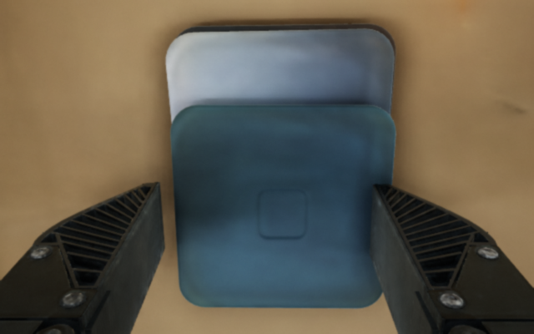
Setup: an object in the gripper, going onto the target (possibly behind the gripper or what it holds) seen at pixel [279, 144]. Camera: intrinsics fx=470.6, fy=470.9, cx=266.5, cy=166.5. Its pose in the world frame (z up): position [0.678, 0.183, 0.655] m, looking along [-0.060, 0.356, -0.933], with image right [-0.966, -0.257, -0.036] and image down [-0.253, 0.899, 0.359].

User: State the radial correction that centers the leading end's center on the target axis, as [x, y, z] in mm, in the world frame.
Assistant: [6.9, -21.7, 0.0]
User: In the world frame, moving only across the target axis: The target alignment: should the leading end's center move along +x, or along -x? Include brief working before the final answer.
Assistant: Move right ≈ -1.3 mm, along [-0.97, -0.25, 0.00]
Move to the far side ≈ -22.7 mm, along [-0.25, 0.97, 0.00]
x: -1.3 × -0.97 + -22.7 × -0.25 = 6.9 mm
Answer: +x
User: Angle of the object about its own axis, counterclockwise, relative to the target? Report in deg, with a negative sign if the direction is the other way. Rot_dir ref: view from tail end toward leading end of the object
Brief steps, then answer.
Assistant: Across its leading end, its midline runs from [175, 210] to [388, 211]
Matched to the target, that would run from [175, 212] to [389, 209]
So it's rolled about 1° clockwise
Answer: -1
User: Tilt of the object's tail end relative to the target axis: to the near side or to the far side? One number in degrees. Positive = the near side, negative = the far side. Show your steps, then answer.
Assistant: If it were straight, the object would be seen about 26° from end-on
It's seen about 21° from end-on
Its tail end leans 26 - 21 = 5° to the near side, so its leading end points to the far side
Answer: +5
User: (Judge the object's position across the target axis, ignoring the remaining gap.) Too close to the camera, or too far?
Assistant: Too far.
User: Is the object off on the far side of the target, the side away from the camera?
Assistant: Yes
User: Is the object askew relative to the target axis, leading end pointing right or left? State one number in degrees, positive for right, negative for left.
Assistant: -1
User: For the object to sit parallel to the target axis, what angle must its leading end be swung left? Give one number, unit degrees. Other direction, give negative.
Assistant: -1
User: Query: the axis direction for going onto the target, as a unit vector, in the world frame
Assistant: [0.00, 0.00, -1.00]
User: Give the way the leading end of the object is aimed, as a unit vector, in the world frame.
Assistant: [0.00, 0.09, -1.00]
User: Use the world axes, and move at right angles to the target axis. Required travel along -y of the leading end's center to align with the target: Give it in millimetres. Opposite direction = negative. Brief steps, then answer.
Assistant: Move right ≈ -1.3 mm, along [-0.97, -0.25, 0.00]
Move to the far side ≈ -22.7 mm, along [-0.25, 0.97, 0.00]
y: -1.3 × -0.25 + -22.7 × 0.97 = -21.7 mm
Answer: +21.7
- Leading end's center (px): [281, 211]
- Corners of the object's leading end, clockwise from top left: [169, 104], [397, 104], [381, 306], [180, 304]
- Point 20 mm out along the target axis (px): [278, 164]
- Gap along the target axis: 5.7 mm
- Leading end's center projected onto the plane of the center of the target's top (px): [282, 204]
